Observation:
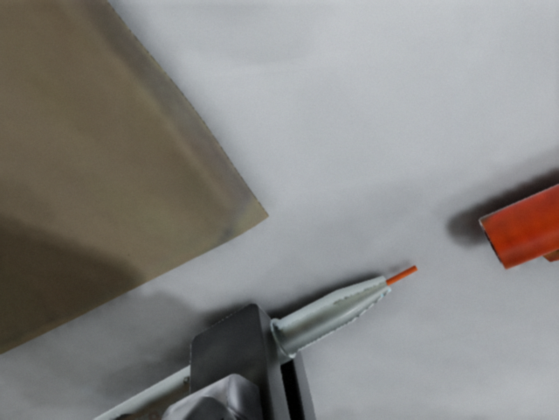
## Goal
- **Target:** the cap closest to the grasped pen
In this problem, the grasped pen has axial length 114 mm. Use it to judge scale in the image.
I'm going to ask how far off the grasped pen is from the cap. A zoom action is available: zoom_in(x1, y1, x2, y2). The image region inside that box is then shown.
zoom_in(259, 90, 559, 390)
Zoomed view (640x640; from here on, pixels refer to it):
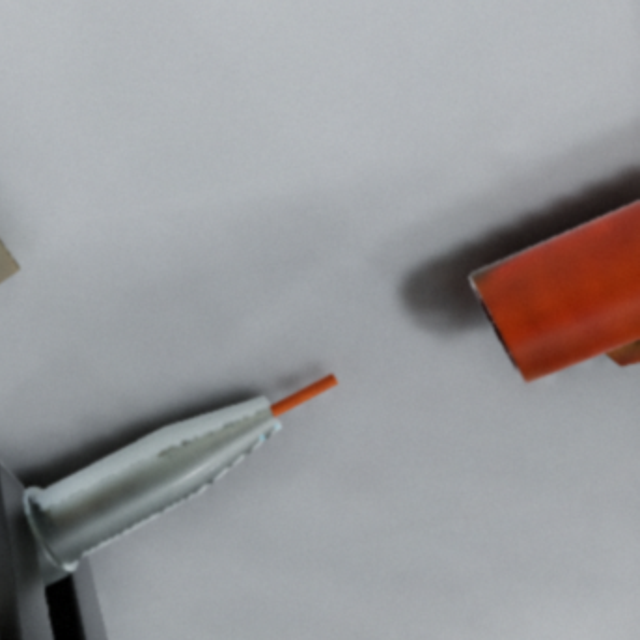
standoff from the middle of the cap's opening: 17 mm
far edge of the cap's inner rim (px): [494, 329]
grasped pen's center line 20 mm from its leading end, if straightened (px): [177, 444]
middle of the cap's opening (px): [495, 328]
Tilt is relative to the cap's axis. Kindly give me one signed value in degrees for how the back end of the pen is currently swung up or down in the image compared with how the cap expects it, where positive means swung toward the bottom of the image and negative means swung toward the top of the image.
+5.3°
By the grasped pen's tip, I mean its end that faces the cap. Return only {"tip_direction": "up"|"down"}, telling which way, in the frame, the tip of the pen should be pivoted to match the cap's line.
{"tip_direction": "down"}
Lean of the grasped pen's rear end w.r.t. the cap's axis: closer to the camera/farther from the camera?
closer
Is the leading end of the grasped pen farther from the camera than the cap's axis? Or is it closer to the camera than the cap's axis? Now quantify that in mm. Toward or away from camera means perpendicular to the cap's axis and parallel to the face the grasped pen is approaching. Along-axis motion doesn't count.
Unclear from this view: somewhere between 11 mm closer and 9 mm farther. I'd look again from closer, or from another side.
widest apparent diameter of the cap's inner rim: 96 px
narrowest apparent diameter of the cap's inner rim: 4 px
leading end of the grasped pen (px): [335, 378]
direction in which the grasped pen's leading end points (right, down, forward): [0.83, -0.51, -0.22]
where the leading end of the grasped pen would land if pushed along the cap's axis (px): [486, 314]
